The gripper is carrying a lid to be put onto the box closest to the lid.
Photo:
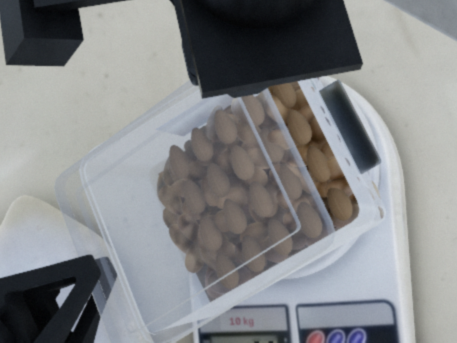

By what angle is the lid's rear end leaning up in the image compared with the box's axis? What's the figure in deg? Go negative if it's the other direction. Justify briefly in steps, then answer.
Leading end at (188, 208)
10 mm back along its center line: (178, 208)
If it were straight, that would be at (181, 207)
The difference has a component of 1.2 px down in the image
At about 1.74 px/mm, that's 1.2 / 1.74 = 0.7 mm
Its rear end leans asin(0.7 / 10) = 4° that way, so its leading end points up in the image
So: -4
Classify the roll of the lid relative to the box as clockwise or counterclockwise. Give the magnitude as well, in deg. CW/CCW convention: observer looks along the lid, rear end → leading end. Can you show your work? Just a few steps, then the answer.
Across its leading end, its midline runs from (149, 115) to (231, 308)
Matched to the box, that would run from (149, 115) to (231, 308)
So it's rolled about 0°
So: 0 degrees
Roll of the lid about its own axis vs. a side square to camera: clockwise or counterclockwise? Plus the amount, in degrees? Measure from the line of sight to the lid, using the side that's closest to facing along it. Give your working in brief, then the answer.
Across its leading end, its midline runs from (149, 115) to (231, 308)
Square to the camera, that would run from (184, 101) to (193, 319)
So it's rolled about 25° counterclockwise
So: counterclockwise, 25 degrees
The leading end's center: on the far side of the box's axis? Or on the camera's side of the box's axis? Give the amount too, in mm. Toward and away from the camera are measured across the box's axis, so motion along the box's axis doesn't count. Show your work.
Leading end at (188, 208), box at (214, 188)
Gap along the axis ≈ 21.1 mm
Pushed straight on, it lands at (204, 209)
Its miss has a component of 8.4 px away from the camera
Scale that way ≈ 1.46 px/mm
Offset = 8.4 / 1.46 = 5.8 mm
So: far side, 5.8 mm
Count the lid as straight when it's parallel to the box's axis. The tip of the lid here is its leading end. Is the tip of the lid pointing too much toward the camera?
Yes
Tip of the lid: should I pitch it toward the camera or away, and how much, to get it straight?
Away, 8°
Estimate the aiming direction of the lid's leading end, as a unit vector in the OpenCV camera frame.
[0.52, 0.16, 0.84]
